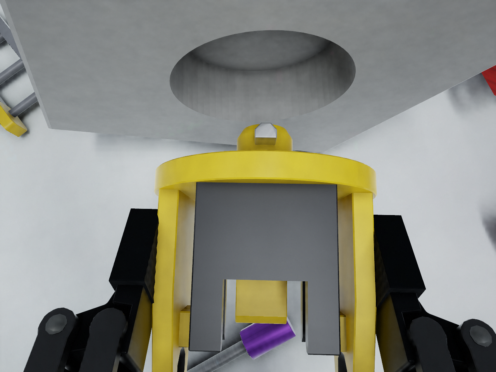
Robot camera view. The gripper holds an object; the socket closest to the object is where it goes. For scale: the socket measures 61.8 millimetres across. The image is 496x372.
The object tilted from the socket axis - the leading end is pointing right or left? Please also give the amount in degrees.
right, 4°
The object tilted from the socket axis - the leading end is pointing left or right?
right
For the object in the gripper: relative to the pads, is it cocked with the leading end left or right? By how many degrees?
0°
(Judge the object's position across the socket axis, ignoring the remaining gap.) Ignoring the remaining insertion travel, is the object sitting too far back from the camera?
No.
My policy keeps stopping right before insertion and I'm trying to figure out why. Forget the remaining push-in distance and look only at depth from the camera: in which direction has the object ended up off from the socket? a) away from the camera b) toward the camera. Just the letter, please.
b
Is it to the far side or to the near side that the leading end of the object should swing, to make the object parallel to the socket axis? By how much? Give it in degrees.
far side, 2°
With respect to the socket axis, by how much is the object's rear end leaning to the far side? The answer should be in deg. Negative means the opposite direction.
2
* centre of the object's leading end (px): (264, 130)
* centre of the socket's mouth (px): (261, 87)
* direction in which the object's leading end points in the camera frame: [0.02, -0.99, 0.17]
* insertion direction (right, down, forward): [-0.04, -0.98, 0.20]
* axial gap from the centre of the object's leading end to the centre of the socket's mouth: 21.0 mm
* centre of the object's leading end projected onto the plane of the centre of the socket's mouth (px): (261, 65)
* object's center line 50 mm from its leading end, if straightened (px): (274, 310)
